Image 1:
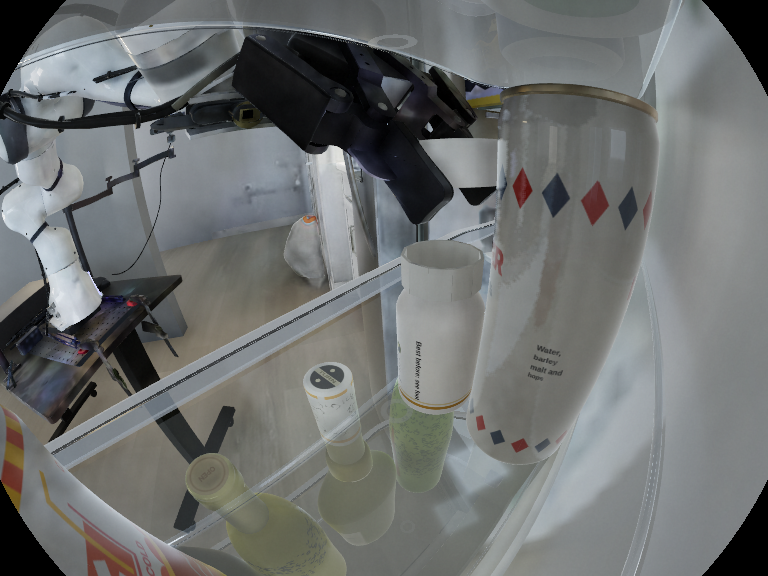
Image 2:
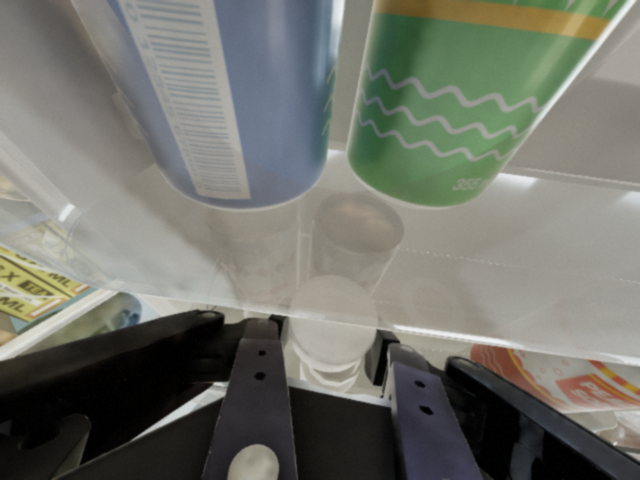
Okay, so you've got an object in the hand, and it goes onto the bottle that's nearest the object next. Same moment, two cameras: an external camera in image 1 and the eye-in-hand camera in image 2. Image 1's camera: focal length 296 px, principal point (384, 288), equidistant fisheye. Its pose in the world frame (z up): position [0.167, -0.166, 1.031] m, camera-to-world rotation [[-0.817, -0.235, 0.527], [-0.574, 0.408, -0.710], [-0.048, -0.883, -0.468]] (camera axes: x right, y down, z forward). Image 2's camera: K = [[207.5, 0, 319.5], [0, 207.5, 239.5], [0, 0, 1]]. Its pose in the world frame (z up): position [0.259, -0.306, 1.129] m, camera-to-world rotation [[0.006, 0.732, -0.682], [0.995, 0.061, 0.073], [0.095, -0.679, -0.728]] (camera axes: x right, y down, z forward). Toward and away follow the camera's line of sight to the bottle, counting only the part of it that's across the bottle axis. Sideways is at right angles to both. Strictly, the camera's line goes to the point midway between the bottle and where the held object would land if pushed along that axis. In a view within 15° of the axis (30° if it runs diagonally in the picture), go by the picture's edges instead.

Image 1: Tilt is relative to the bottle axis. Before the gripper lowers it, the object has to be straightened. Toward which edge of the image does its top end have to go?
Right

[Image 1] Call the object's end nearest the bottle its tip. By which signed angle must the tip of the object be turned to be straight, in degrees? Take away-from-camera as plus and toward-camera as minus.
+2°

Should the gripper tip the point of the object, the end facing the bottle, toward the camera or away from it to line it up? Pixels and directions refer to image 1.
Away from it

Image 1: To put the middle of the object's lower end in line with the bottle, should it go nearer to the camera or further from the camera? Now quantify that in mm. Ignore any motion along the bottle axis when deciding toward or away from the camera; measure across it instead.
6.5 mm nearer
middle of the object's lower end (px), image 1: (456, 182)
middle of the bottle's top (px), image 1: (442, 252)
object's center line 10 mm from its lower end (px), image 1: (455, 159)
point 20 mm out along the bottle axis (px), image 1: (443, 209)
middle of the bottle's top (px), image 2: (335, 347)
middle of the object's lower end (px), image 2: (329, 325)
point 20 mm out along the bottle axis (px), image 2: (340, 337)
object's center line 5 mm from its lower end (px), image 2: (330, 322)
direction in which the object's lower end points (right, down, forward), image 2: [-0.09, 0.63, 0.77]
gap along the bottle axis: 31.2 mm
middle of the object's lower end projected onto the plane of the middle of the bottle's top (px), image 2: (323, 343)
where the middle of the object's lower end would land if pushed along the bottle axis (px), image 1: (454, 248)

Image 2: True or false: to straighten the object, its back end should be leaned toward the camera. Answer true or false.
false

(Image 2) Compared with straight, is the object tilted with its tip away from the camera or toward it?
It's tilted with its tip away from the camera.
